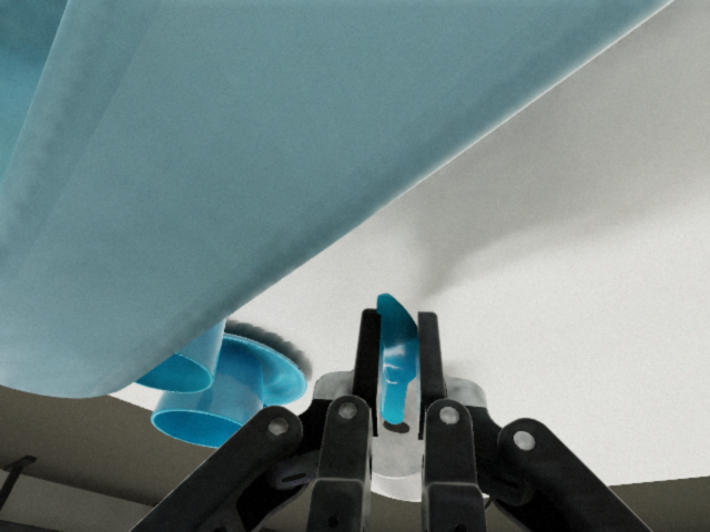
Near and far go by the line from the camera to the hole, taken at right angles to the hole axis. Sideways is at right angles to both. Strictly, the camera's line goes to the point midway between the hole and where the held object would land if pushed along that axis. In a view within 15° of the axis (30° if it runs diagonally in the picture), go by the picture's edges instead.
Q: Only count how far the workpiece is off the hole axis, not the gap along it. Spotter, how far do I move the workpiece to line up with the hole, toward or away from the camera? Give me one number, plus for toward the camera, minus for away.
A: -3.0 mm
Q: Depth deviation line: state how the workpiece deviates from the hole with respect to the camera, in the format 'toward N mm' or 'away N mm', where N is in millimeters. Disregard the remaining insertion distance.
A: toward 3.0 mm
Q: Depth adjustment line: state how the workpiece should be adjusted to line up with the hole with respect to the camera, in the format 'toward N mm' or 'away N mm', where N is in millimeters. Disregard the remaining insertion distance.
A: away 3.0 mm
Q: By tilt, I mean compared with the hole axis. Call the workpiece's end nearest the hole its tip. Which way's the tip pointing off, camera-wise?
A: Away from the camera.
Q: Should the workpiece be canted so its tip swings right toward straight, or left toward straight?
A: Right
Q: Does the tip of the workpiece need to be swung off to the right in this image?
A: Yes.
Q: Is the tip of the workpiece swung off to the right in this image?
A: No.
